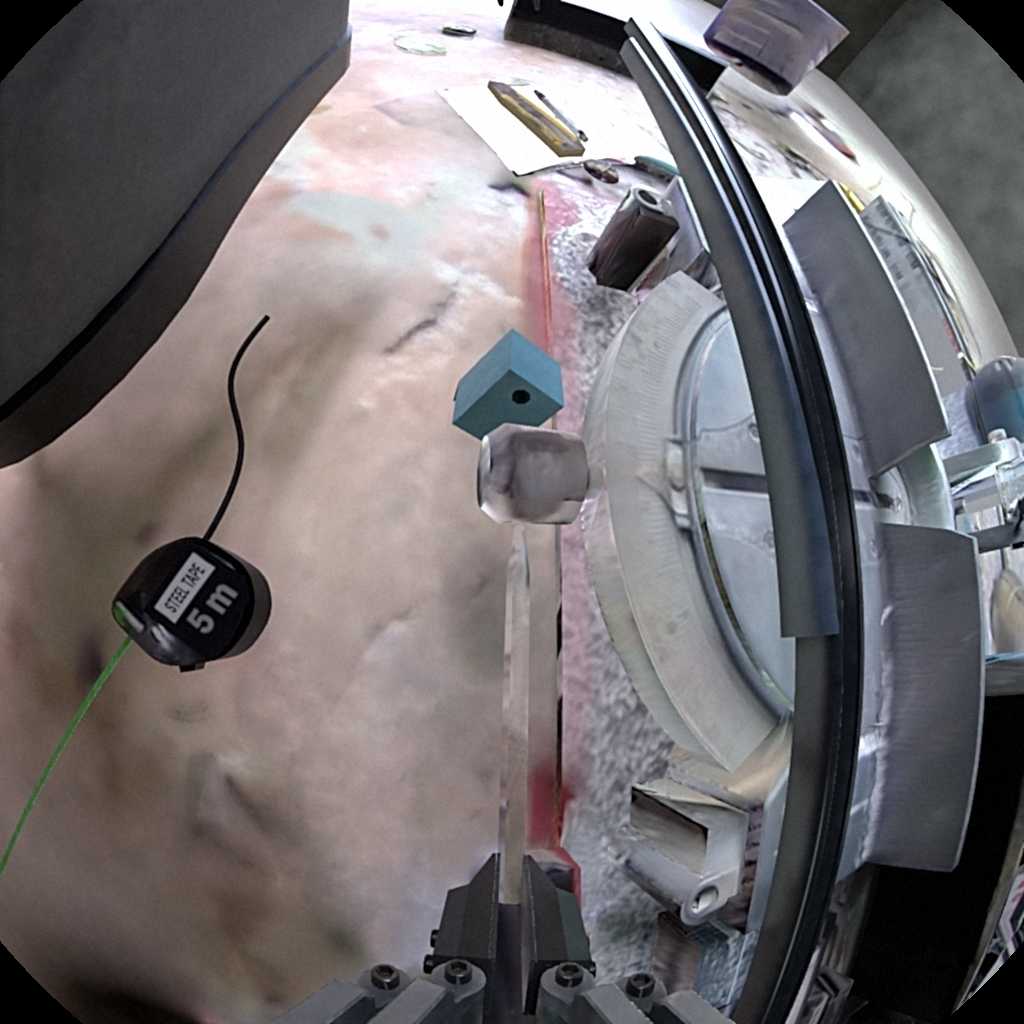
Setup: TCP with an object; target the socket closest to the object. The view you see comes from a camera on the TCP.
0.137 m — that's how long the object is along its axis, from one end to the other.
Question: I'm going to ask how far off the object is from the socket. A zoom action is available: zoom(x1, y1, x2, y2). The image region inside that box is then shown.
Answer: zoom(390, 360, 700, 670)
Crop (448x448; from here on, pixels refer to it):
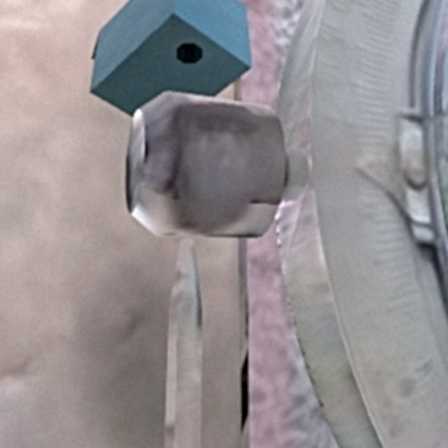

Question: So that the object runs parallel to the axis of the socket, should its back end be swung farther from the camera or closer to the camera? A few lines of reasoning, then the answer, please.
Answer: If it were straight, the object would be seen about 56° from end-on
It's seen about 59° from end-on
Its back end leans 59 - 56 = 3° farther from the camera, so its leading end points closer to the camera
So: Closer

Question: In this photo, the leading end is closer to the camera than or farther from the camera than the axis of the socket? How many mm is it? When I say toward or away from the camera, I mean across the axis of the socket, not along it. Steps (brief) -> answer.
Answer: Leading end at (187,241), socket at (189,53)
Gap along the axis ≈ 71.7 mm
Pushed straight in, it lands at (188,68)
Its miss has a component of 14.5 px farther from the camera
Scale that way ≈ 2.23 px/mm
Offset = 14.5 / 2.23 = 6.5 mm
So: 6.5 mm farther

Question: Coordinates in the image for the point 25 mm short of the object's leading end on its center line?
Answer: (185,325)

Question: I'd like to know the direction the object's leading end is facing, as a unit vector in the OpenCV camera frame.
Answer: [0.02, -0.84, 0.54]

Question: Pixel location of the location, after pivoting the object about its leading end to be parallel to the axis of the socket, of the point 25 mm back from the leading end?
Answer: (186,323)
